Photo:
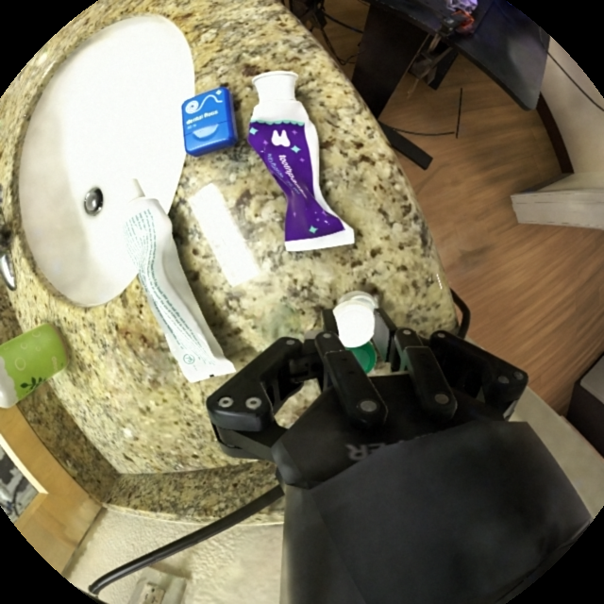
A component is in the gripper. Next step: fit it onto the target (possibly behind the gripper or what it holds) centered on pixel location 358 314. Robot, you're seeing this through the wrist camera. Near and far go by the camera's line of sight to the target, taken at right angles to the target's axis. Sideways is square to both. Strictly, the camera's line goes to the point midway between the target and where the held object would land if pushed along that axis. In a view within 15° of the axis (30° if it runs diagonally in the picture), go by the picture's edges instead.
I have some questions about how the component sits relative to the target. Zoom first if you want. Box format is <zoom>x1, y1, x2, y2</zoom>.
<zoom>300, 270, 400, 370</zoom>
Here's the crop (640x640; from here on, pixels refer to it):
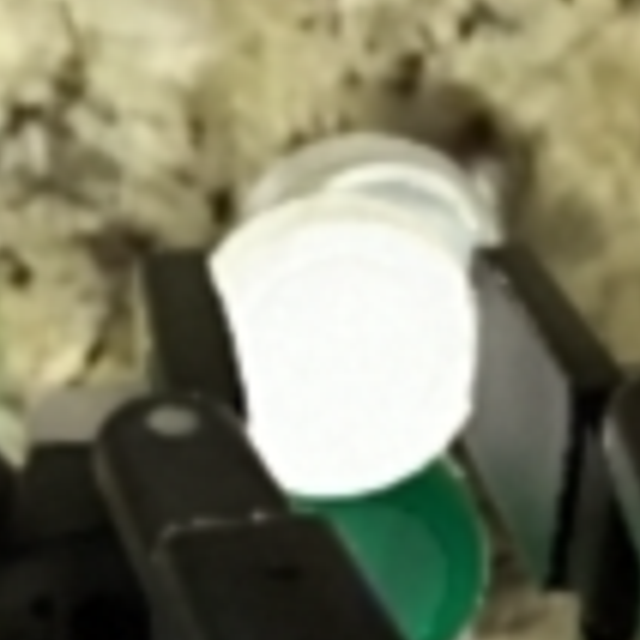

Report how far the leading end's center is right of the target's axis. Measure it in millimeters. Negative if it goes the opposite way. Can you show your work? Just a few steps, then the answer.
Leading end at [329, 335], target at [375, 286]
Gap along the axis ≈ 7.8 mm
Pushed straight on, it lands at [320, 311]
Its miss has a component of 60.1 px left
Scale that way ≈ 8.85 px/mm
Offset = 60.1 / 8.85 = 6.8 mm
Answer: -6.8
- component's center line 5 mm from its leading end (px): [337, 353]
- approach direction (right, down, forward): [0.05, -0.27, 0.96]
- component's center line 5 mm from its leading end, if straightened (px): [336, 351]
